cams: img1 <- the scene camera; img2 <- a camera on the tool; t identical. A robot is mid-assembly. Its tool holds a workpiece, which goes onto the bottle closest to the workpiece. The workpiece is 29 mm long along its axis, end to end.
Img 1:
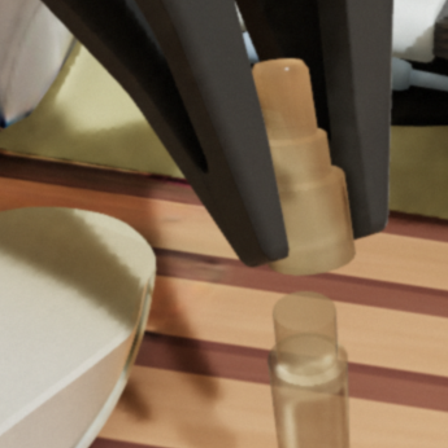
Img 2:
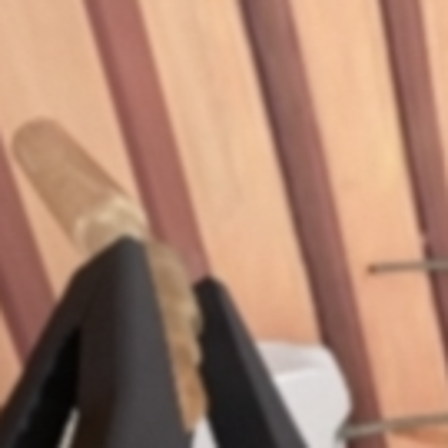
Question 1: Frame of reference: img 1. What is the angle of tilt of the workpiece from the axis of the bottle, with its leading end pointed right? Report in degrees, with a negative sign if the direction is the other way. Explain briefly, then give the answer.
Leading end at (311, 257)
20 mm back along its center line: (290, 129)
If it were straight, that would be at (305, 141)
The difference has a component of 15.1 px left
At about 7.08 px/mm, that's 15.1 / 7.08 = 2.1 mm
Its back end leans asin(2.1 / 20) = 6° that way, so its leading end points right
Answer: 6
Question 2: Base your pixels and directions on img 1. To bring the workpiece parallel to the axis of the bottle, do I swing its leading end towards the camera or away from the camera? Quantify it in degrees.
Away, 14°
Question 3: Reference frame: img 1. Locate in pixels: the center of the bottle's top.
(304, 310)
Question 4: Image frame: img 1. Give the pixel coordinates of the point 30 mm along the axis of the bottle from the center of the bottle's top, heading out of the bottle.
(294, 144)
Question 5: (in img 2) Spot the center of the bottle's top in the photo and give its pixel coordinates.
(130, 255)
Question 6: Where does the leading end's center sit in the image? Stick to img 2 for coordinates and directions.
(141, 276)
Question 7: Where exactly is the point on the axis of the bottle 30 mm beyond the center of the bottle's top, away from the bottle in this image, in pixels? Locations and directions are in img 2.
(197, 339)
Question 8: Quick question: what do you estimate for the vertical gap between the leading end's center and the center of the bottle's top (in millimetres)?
10.1 mm
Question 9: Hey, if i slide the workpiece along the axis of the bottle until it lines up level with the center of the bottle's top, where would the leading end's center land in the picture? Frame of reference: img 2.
(121, 252)
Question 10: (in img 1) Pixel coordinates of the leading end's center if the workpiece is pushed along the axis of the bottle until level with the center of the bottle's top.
(314, 307)
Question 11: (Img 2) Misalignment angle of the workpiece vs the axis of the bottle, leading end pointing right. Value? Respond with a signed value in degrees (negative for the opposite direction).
9
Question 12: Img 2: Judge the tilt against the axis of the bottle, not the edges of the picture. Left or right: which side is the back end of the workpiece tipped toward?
Left
